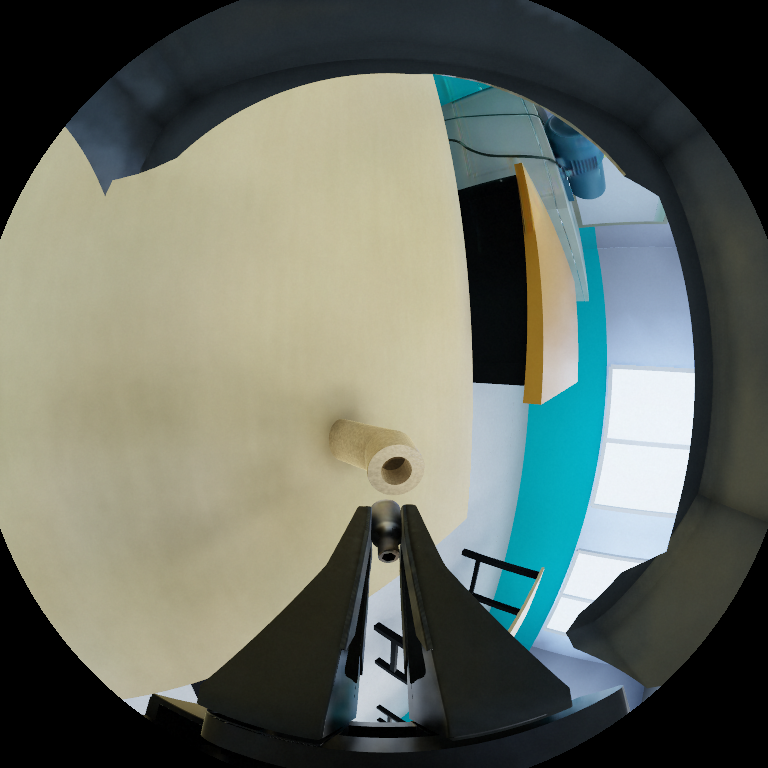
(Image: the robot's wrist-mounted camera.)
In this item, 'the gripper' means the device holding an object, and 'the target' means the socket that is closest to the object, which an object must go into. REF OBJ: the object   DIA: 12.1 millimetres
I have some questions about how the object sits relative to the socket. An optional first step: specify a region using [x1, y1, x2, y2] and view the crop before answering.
[310, 440, 450, 580]
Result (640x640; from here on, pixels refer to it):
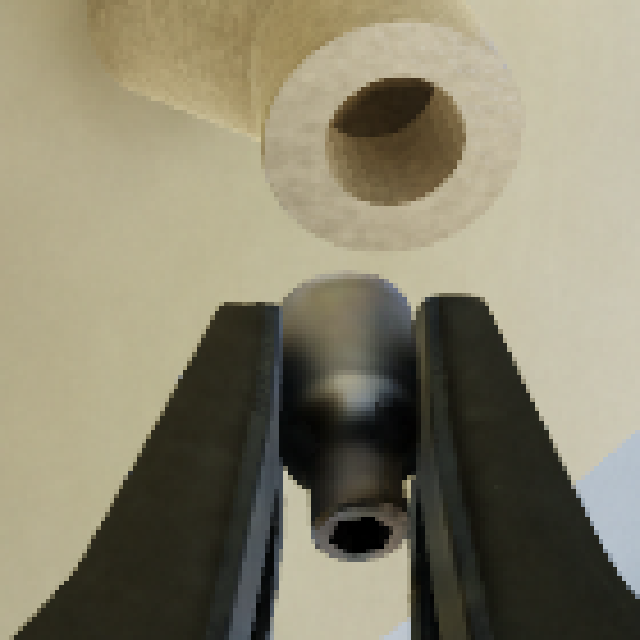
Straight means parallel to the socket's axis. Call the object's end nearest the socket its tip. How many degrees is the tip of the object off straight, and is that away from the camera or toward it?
6°, toward the camera
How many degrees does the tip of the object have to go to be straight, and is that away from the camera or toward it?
6°, away from the camera
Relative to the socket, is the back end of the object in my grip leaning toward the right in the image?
No
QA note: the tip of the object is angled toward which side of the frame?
Right
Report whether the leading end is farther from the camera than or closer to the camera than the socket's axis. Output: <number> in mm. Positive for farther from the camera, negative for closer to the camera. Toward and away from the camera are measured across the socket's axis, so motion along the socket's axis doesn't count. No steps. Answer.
7.6
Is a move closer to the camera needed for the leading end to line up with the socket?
yes
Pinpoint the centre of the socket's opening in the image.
(395, 142)
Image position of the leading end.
(342, 321)
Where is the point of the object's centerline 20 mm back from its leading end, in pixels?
(358, 500)
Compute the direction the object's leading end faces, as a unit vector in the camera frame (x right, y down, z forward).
[-0.05, -0.28, 0.96]
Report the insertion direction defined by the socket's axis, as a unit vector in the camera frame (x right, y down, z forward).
[-0.12, -0.17, 0.98]
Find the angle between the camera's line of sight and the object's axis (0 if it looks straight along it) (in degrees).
42°
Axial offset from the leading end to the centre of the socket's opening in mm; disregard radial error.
14.2 mm
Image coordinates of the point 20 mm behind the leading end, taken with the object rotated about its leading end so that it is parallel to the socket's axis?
(378, 476)
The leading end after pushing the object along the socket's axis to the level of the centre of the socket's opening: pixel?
(323, 234)
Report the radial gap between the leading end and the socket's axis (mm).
11.5 mm
